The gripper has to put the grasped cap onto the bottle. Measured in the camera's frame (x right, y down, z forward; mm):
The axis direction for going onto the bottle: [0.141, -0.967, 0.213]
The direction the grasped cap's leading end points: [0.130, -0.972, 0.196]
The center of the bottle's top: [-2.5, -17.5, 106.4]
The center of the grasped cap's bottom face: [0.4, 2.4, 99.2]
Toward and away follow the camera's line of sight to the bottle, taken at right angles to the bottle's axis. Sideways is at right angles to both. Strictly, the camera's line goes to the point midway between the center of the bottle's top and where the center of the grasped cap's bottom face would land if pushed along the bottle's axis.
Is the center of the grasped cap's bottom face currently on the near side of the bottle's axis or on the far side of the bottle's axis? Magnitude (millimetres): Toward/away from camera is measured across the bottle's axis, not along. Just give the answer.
Near side, 3 mm
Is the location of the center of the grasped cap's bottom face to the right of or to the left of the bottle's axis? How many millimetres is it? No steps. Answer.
Right, 6 mm
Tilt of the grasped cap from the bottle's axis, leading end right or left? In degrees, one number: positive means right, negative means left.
-1
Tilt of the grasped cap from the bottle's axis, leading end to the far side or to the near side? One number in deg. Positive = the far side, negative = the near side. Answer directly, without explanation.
-1
